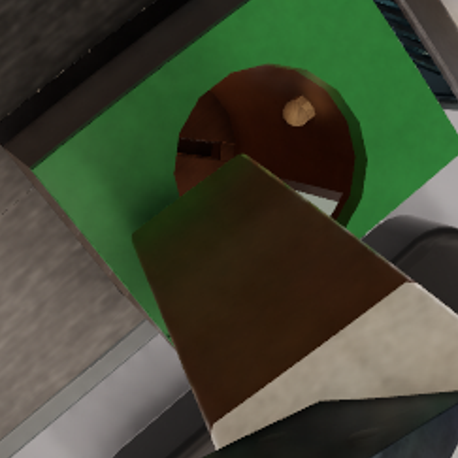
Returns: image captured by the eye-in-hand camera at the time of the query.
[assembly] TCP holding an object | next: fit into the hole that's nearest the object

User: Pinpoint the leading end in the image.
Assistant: (222, 243)
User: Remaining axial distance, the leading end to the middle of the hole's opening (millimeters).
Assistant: 12 mm
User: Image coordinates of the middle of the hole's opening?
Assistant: (274, 166)
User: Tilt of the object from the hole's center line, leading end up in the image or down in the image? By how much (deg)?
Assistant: up, 7.3°
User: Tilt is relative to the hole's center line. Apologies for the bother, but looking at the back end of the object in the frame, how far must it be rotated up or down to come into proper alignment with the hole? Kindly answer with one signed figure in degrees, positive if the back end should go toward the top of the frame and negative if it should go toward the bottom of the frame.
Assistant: +7.3°
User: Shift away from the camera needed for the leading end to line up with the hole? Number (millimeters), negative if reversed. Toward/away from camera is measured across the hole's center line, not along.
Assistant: 12
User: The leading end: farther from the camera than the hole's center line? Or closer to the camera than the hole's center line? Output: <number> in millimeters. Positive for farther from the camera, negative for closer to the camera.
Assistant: -12
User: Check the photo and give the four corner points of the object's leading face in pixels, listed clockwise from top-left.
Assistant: (136, 228), (233, 156), (304, 257), (212, 326)
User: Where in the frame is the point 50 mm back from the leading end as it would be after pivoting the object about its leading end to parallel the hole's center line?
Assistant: (277, 271)
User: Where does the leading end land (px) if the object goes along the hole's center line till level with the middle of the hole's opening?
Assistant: (211, 237)
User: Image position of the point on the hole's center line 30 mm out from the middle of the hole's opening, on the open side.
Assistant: (308, 173)
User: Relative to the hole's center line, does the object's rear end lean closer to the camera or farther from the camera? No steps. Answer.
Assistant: closer
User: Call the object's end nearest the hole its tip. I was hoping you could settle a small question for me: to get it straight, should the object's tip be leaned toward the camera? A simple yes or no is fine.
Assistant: Yes
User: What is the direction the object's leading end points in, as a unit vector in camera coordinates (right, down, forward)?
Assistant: [-0.15, -0.33, 0.93]
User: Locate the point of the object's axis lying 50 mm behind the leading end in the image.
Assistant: (259, 291)
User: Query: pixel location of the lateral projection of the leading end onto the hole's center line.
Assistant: (286, 169)
